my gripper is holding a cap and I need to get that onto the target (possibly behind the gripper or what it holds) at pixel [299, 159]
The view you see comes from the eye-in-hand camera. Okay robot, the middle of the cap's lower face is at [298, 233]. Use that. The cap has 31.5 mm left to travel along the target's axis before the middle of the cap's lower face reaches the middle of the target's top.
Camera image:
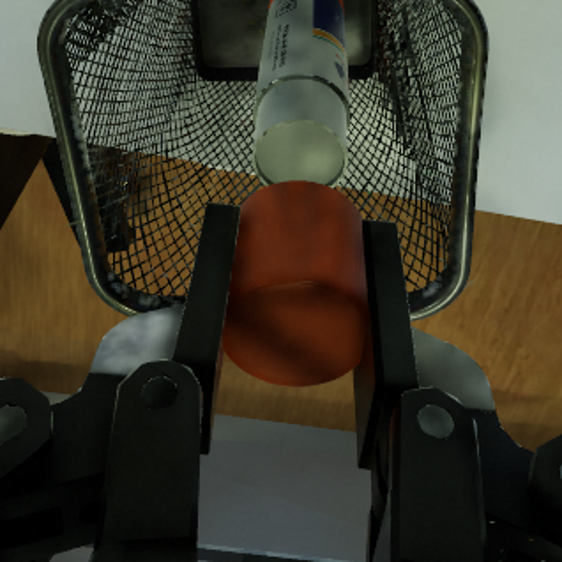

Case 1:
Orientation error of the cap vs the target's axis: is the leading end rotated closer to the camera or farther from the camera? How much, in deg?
0.1° farther
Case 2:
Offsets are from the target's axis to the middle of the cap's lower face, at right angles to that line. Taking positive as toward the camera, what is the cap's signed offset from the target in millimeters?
+5.1 mm
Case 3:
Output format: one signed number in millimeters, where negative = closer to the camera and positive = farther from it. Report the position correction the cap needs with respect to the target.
5.1
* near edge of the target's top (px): [301, 119]
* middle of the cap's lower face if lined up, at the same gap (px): [295, 252]
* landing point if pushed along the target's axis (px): [302, 143]
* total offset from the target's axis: 5.1 mm
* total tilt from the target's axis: 0.3°
